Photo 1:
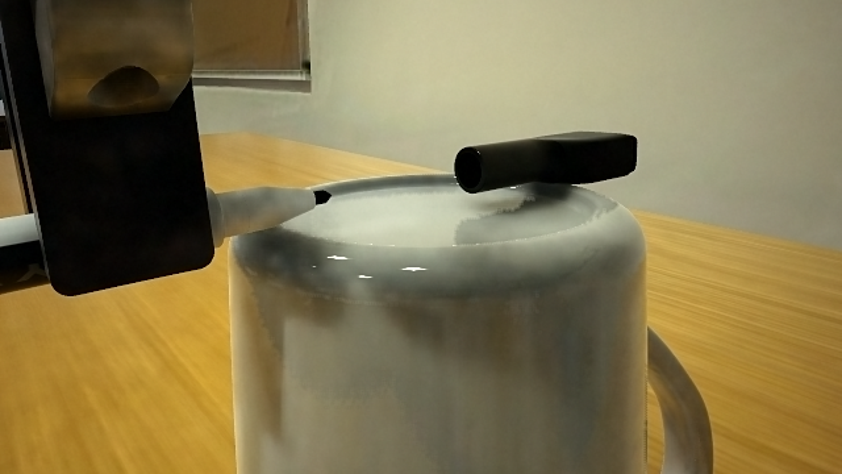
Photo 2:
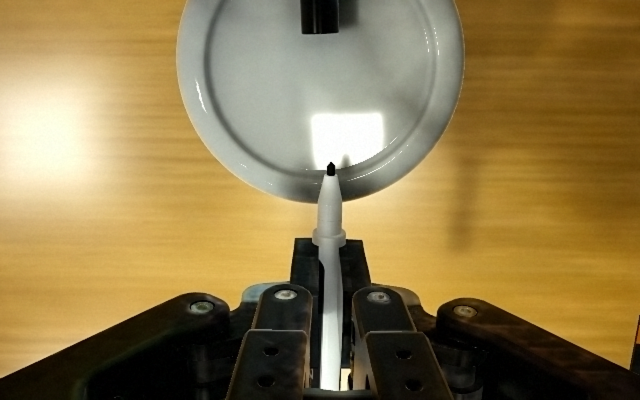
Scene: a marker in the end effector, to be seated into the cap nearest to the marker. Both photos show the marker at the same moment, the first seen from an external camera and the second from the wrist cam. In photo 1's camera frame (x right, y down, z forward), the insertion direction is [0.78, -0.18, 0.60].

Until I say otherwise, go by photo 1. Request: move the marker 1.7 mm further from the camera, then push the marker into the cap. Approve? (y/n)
No. Tilt the marker's tail end 4° nearer to the camera, pivoting on its leading end. Then make that move, and guide it straight in.
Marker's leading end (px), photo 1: (332, 195)
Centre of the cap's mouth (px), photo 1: (468, 170)
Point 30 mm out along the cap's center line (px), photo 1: (346, 190)
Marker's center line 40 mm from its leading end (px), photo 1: (83, 240)
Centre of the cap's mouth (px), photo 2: (320, 33)
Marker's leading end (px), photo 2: (331, 160)
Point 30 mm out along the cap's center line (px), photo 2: (324, 146)
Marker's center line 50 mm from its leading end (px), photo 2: (326, 320)
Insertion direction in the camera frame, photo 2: [-0.04, -0.96, -0.29]
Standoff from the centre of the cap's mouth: 34.1 mm
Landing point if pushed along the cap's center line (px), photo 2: (326, 33)
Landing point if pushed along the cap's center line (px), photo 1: (474, 171)
